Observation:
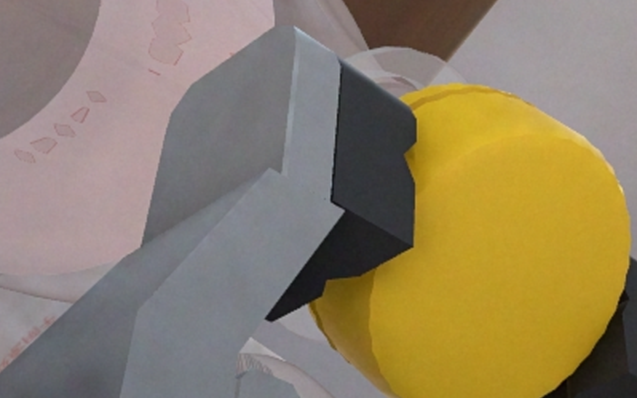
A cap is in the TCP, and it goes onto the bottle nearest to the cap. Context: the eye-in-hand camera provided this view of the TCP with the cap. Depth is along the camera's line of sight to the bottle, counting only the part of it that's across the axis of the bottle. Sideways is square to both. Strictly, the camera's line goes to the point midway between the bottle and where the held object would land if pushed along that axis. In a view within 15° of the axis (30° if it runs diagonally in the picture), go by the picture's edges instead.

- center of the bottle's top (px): [384, 201]
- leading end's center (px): [437, 226]
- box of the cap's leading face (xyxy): [294, 81, 561, 365]
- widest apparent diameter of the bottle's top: 312 px
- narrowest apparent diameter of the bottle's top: 222 px
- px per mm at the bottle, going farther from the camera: 6.7
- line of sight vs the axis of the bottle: 43.9 degrees
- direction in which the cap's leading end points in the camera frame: [-0.55, -0.24, 0.80]
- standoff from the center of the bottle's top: 8.8 mm
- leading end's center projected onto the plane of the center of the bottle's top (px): [383, 201]
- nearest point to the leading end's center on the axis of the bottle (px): [437, 226]
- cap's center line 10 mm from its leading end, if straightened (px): [504, 258]

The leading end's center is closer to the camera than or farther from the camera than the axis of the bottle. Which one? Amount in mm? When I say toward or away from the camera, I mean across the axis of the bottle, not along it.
0.0 mm

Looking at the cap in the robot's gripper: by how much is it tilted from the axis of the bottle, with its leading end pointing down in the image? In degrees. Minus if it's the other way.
-7.1

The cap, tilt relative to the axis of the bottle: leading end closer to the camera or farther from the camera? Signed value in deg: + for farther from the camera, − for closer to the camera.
10.1

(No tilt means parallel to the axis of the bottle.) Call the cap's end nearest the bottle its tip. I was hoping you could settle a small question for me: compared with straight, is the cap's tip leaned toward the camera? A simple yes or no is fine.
No
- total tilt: 12.4 degrees
